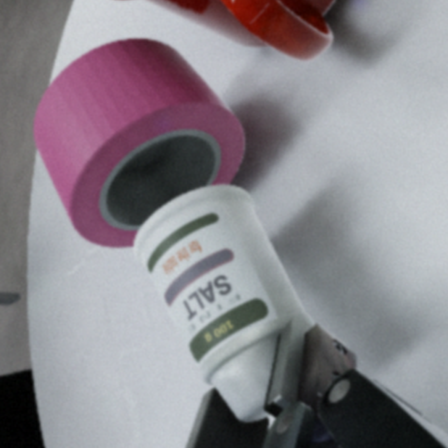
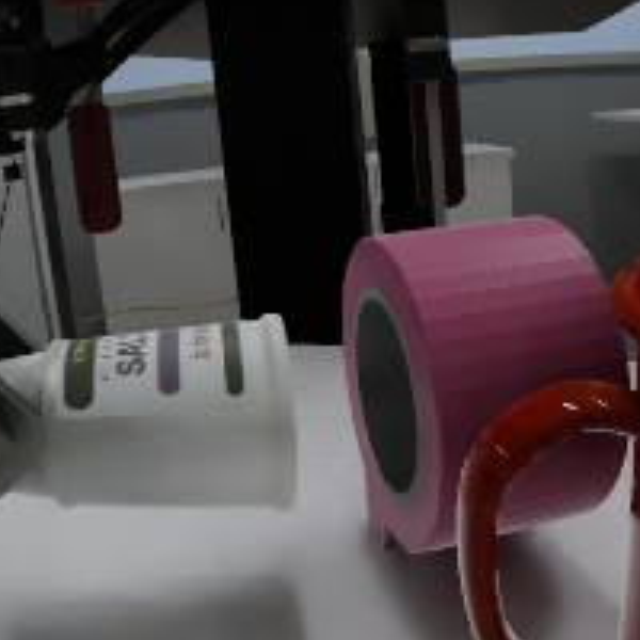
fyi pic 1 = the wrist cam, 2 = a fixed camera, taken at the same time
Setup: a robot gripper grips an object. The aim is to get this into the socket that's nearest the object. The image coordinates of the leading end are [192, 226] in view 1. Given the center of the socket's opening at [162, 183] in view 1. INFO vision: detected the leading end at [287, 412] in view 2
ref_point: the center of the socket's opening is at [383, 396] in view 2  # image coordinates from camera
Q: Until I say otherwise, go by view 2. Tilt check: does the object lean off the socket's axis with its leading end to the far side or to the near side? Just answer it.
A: near side
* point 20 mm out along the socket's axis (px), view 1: [188, 222]
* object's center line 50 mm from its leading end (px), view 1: [259, 351]
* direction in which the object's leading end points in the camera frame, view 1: [-0.43, -0.70, 0.57]
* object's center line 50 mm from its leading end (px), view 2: [65, 428]
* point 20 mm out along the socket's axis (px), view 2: [298, 411]
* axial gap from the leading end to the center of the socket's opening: 22.7 mm
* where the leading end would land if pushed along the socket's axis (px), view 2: [384, 396]
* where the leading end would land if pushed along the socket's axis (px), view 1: [162, 181]
